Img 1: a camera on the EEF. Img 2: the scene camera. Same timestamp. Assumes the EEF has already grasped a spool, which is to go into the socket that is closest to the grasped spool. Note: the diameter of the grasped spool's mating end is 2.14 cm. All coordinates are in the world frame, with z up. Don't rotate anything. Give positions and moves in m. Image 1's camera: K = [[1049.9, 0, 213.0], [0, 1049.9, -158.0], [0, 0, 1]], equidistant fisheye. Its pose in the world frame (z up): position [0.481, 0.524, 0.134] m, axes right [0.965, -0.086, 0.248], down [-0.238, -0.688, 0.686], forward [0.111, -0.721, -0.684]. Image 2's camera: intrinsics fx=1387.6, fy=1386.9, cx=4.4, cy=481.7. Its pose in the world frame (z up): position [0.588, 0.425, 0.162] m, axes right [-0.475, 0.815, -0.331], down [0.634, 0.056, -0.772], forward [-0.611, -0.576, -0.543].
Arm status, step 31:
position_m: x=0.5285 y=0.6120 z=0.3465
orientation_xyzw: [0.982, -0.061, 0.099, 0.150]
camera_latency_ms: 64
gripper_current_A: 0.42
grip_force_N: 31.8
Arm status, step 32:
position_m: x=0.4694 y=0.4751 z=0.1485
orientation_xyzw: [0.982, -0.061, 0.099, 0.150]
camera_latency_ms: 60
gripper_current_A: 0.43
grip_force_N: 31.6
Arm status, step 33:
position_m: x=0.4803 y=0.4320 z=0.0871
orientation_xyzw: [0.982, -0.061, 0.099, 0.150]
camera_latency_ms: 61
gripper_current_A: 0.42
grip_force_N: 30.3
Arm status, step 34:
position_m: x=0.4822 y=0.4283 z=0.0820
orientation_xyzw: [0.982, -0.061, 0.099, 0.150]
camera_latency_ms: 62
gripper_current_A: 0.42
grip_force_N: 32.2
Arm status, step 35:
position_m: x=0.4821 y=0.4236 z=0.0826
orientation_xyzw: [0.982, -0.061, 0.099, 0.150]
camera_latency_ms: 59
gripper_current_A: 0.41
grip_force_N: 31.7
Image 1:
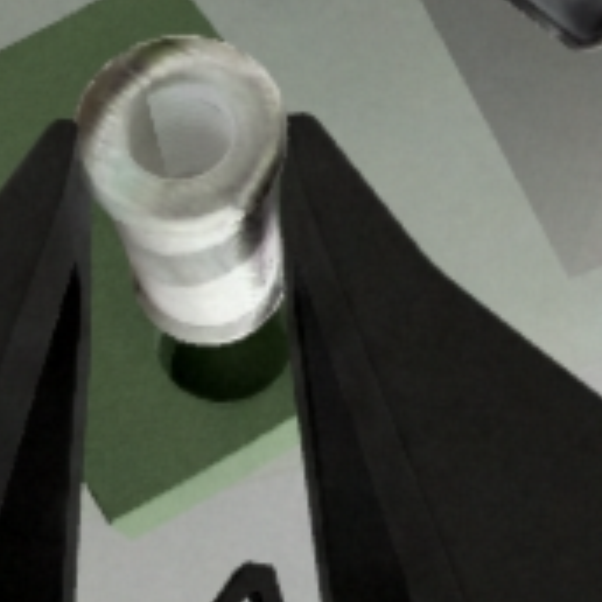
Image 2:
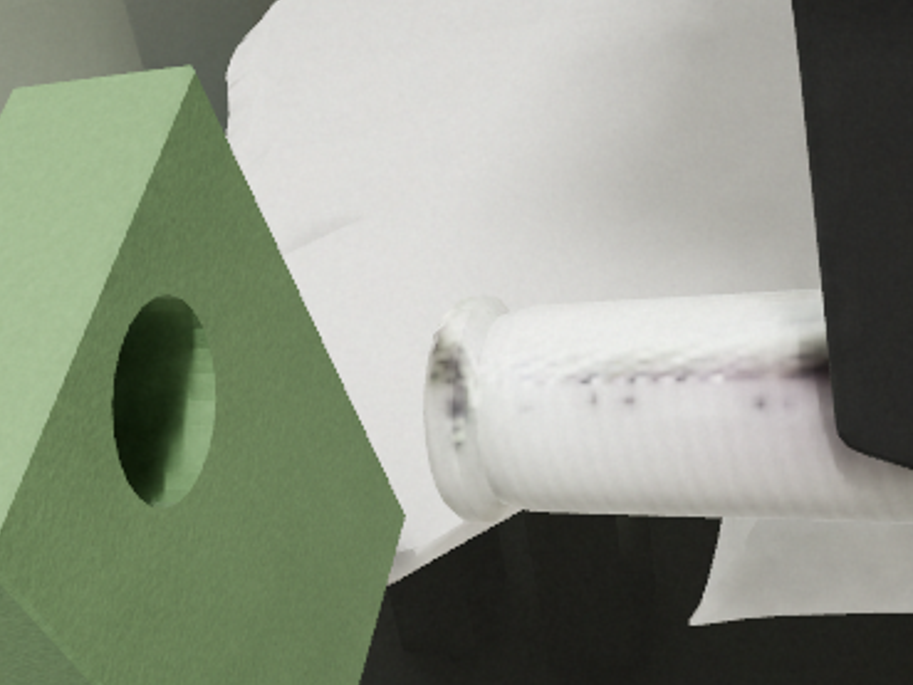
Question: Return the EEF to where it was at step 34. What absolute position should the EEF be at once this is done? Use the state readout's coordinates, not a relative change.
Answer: x=0.4822 y=0.4283 z=0.0820
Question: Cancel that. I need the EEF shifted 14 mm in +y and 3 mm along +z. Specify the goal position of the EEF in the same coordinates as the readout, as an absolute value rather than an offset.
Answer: x=0.4821 y=0.4376 z=0.0856
